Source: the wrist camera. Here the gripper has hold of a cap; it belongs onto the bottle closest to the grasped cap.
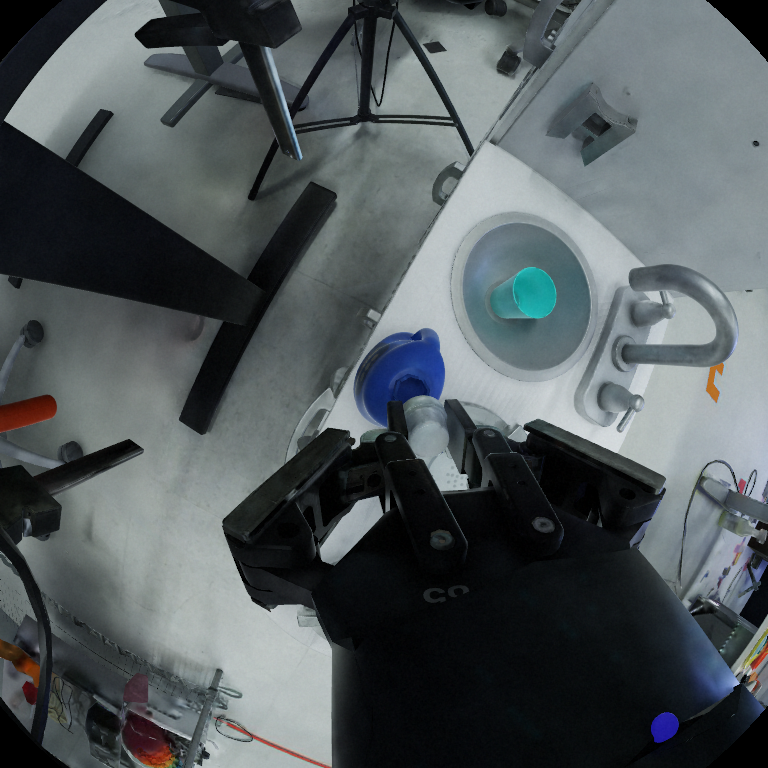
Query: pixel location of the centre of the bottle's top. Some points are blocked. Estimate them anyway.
x=412, y=392

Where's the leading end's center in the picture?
x=421, y=416

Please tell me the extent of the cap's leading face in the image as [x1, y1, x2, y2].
[397, 394, 444, 436]

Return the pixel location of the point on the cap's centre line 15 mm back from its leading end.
x=426, y=431

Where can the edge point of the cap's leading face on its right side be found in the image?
x=444, y=416

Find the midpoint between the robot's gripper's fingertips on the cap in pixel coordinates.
x=422, y=417

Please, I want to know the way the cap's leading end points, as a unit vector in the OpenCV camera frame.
[-0.06, -0.40, 0.91]

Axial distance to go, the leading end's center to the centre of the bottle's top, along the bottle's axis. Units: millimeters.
Can't tell exactly from nearly end-on: roughly 1 to 20 mm. A side view would settle it.

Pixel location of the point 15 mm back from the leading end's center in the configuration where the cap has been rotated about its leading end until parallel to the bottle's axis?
x=428, y=422

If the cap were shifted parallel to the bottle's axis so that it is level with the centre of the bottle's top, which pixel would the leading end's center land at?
x=418, y=413

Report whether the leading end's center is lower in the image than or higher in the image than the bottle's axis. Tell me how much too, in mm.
11 mm lower

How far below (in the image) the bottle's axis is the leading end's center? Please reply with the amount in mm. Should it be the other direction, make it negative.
+11

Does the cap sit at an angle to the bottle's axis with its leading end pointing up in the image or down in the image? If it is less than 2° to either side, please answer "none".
up

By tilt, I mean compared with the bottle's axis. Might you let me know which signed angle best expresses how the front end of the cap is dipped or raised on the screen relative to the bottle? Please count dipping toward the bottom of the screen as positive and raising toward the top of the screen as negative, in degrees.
-18.7°

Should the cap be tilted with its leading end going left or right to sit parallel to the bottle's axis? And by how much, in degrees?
1.9° left

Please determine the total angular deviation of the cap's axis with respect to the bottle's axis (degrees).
18.8
